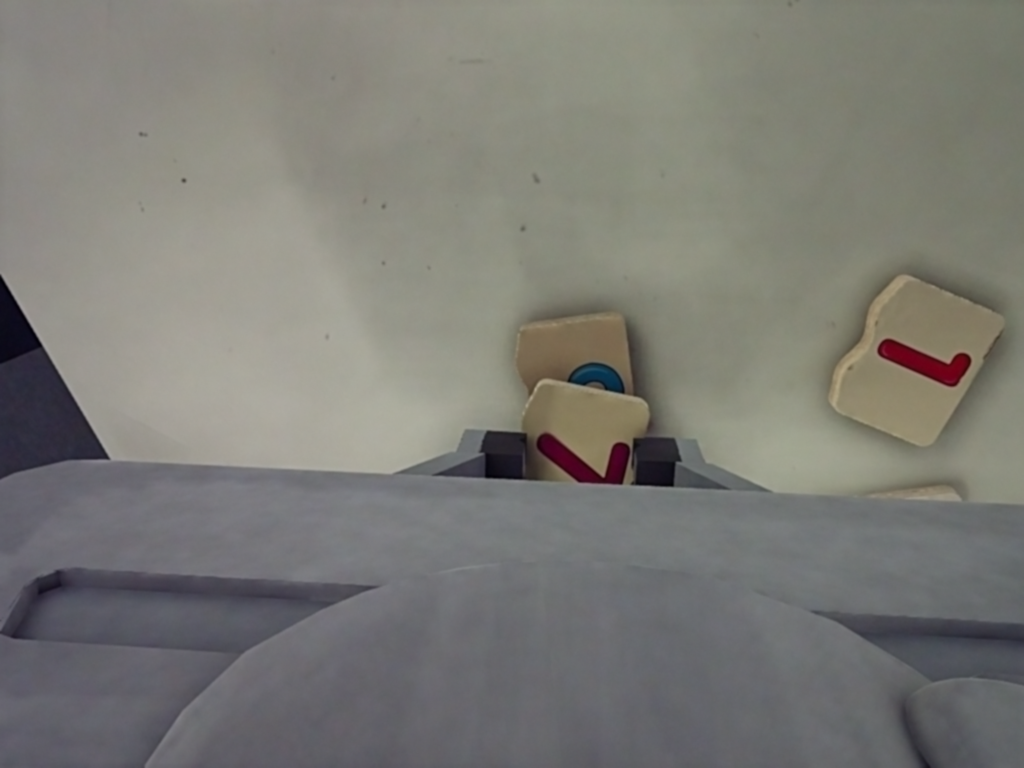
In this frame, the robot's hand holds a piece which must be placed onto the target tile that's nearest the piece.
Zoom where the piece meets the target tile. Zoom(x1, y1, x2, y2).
zoom(330, 260, 700, 630)
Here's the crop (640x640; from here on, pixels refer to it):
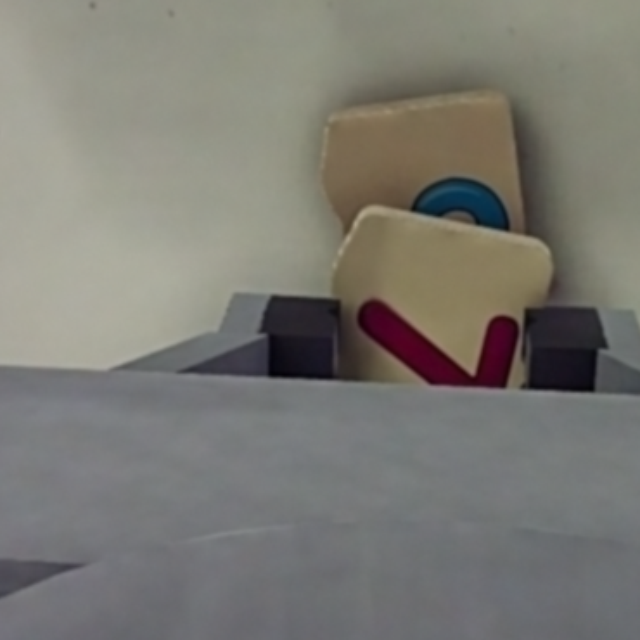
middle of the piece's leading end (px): [422, 345]
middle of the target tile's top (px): [426, 227]
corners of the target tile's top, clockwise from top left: [309, 120], [509, 93], [538, 331], [348, 352]
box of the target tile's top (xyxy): [309, 93, 538, 352]
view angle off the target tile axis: 19°
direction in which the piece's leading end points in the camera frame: [0.08, -0.20, 0.98]
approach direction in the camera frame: [0.09, -0.31, 0.95]
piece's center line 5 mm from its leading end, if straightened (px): [422, 359]
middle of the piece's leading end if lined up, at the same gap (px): [423, 263]
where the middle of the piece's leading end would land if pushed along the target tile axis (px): [425, 304]
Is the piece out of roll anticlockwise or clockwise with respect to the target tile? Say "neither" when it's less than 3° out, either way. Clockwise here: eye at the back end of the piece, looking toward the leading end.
clockwise
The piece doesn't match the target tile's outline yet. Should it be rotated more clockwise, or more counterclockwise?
It should be rotated more counterclockwise.
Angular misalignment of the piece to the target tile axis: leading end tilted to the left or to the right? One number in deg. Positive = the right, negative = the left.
-1
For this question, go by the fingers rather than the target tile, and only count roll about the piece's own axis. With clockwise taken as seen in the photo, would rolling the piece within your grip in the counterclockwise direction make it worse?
No
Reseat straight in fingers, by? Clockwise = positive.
-10°
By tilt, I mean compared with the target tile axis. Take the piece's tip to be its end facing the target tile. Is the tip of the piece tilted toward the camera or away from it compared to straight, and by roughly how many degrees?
Away from the camera, 6°
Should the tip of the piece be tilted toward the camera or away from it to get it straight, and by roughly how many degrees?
Toward the camera, 6°
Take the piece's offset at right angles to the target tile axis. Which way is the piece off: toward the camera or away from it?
Away from the camera, 11.8 mm.
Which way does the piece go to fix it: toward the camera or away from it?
Toward the camera, 11.8 mm.
